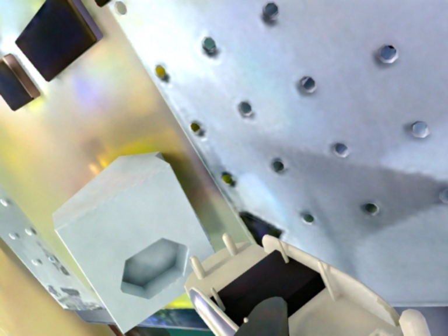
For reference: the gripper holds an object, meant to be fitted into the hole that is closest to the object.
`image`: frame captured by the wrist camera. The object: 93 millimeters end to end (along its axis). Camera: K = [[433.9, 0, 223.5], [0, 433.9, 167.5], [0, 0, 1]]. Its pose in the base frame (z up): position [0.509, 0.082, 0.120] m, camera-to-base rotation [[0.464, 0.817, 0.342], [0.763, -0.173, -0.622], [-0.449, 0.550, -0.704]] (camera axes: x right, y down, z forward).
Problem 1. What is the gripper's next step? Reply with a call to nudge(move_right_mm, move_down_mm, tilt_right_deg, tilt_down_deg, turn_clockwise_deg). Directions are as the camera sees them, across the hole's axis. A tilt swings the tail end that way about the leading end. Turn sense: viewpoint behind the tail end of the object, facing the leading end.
nudge(-15.2, 7.7, -3, 1, 0)
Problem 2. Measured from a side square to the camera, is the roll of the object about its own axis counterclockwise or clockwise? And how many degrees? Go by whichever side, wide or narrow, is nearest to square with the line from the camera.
clockwise, 21°
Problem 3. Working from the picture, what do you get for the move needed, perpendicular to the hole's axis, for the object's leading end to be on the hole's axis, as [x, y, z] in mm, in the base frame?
[-1.1, -9.3, 14.2]
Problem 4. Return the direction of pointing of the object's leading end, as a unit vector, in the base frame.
[-0.01, -0.87, -0.50]
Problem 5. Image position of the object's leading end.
[209, 259]
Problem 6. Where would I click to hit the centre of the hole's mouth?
[155, 268]
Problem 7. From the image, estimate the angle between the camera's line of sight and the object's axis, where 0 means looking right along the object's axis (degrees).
31°
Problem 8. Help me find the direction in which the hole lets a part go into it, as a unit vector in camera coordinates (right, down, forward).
[-0.40, -0.15, 0.91]
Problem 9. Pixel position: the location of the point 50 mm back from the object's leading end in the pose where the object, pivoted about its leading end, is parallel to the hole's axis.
[283, 328]
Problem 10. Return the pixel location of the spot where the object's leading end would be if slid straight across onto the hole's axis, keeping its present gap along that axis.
[168, 287]
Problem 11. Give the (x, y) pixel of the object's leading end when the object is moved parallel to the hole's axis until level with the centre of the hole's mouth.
[193, 243]
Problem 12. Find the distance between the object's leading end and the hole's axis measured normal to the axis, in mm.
17.0 mm
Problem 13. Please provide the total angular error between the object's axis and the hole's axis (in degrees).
3°
